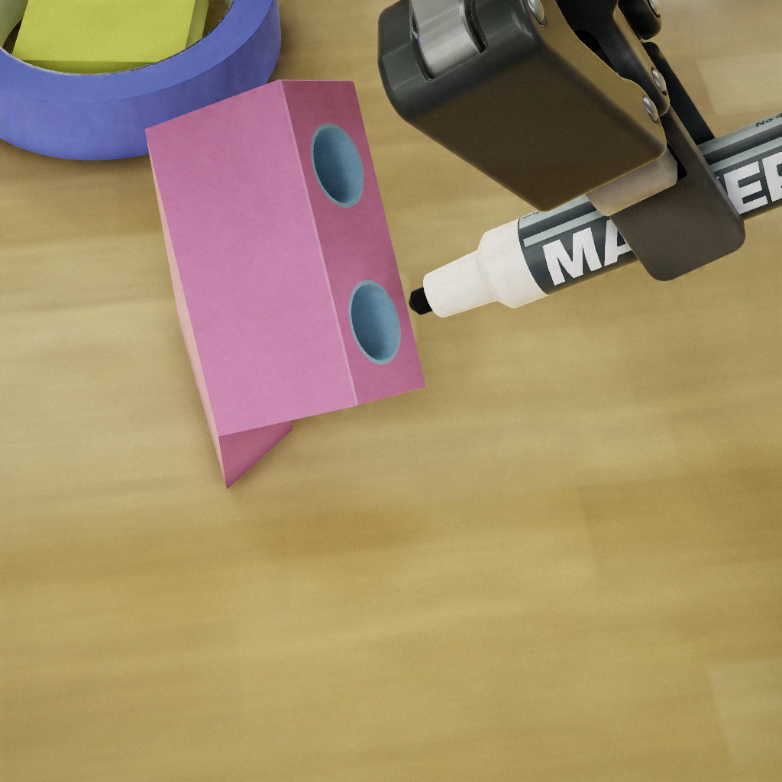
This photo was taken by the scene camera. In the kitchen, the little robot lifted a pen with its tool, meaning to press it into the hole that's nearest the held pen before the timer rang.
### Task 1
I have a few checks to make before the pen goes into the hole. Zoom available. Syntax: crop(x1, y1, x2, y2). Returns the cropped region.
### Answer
crop(240, 40, 640, 440)
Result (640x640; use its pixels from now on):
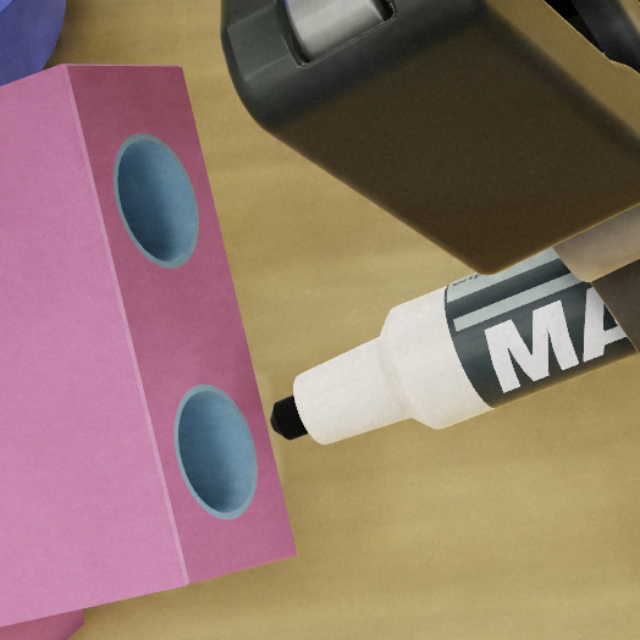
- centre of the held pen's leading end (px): (274, 424)
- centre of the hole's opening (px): (216, 451)
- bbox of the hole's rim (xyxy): [178, 391, 253, 512]
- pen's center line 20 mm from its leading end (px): (400, 374)
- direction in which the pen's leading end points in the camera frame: [-0.87, 0.32, 0.37]
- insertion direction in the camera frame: [-0.80, 0.18, 0.57]
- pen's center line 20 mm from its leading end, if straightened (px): (392, 393)
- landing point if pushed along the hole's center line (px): (198, 444)
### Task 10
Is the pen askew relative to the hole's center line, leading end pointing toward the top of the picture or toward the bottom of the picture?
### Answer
down
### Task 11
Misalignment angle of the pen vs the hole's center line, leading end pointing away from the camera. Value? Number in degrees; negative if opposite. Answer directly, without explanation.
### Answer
-13
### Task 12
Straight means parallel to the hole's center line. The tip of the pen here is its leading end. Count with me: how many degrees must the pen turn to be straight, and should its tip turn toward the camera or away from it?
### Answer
13 degrees, away from the camera.
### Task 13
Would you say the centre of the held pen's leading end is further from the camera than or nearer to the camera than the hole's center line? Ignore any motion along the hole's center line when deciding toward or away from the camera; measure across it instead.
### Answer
nearer
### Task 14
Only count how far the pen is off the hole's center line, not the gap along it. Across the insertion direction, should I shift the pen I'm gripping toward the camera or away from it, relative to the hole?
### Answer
I should shift it away from the camera.
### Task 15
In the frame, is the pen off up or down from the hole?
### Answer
up
